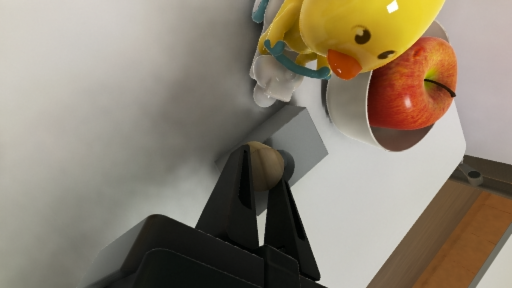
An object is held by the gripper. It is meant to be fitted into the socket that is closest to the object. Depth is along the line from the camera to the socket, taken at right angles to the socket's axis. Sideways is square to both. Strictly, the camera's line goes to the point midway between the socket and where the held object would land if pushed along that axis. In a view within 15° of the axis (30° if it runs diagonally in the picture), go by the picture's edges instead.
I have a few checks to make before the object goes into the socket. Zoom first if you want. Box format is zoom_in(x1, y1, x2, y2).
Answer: zoom_in(170, 50, 340, 220)
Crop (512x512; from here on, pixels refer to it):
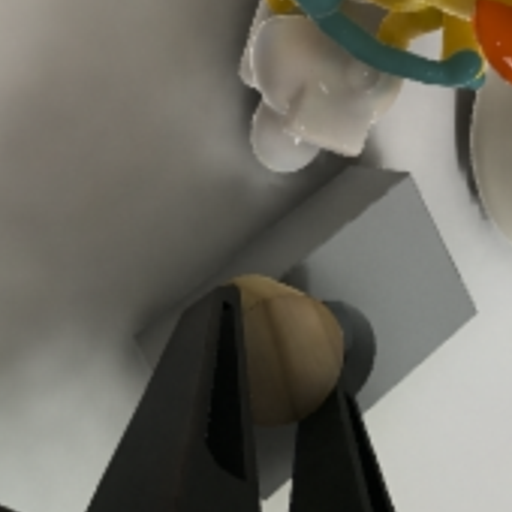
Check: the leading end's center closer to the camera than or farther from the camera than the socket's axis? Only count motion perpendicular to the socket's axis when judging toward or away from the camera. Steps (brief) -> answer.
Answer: Leading end at (247, 334), socket at (323, 359)
Gap along the axis ≈ 1.3 mm
Pushed straight in, it lands at (245, 332)
Its miss has a component of 77.0 px closer to the camera
Scale that way ≈ 3.16 px/mm
Offset = 77.0 / 3.16 = 24.4 mm
Final answer: closer
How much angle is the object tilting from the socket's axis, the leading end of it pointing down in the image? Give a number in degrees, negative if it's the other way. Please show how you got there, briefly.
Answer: Leading end at (247, 334)
20 mm back along its center line: (281, 359)
If it were straight, that would be at (279, 363)
The difference has a component of 4.0 px up in the image
At about 4.46 px/mm, that's 4.0 / 4.46 = 0.9 mm
Its back end leans asin(0.9 / 20) = 3° that way, so its leading end points down in the image
Final answer: 3
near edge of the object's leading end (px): (203, 299)
